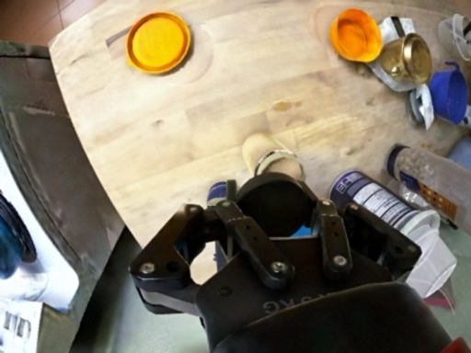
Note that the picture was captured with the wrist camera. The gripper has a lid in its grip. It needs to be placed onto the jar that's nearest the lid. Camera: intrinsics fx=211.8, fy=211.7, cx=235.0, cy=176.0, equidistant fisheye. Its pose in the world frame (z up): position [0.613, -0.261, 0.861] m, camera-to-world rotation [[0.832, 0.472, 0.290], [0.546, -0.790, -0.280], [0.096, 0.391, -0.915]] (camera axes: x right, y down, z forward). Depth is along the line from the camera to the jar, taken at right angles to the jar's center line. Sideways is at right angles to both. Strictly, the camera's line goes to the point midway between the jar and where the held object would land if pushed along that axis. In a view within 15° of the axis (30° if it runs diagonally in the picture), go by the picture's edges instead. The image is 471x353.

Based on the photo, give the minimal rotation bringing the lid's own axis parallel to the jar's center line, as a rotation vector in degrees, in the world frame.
[-3, 3, 0]
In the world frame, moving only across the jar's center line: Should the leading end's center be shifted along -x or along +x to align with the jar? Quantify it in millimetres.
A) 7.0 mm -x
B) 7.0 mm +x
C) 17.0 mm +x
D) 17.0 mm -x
C
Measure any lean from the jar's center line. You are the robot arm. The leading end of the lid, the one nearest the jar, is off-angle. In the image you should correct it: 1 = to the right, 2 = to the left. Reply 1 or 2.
2
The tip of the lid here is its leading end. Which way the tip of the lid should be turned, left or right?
It should be turned to the left.
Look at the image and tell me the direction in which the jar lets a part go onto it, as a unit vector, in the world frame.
[0.00, 0.00, -1.00]
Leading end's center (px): (270, 204)
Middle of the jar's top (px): (283, 179)
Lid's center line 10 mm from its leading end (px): (272, 212)
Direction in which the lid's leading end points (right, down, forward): [-0.02, -0.40, 0.92]
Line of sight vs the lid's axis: 33°
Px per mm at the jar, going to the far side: 1.0
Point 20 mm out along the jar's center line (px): (290, 189)
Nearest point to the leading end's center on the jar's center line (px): (298, 200)
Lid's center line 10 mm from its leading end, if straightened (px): (273, 212)
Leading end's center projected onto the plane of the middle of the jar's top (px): (259, 181)
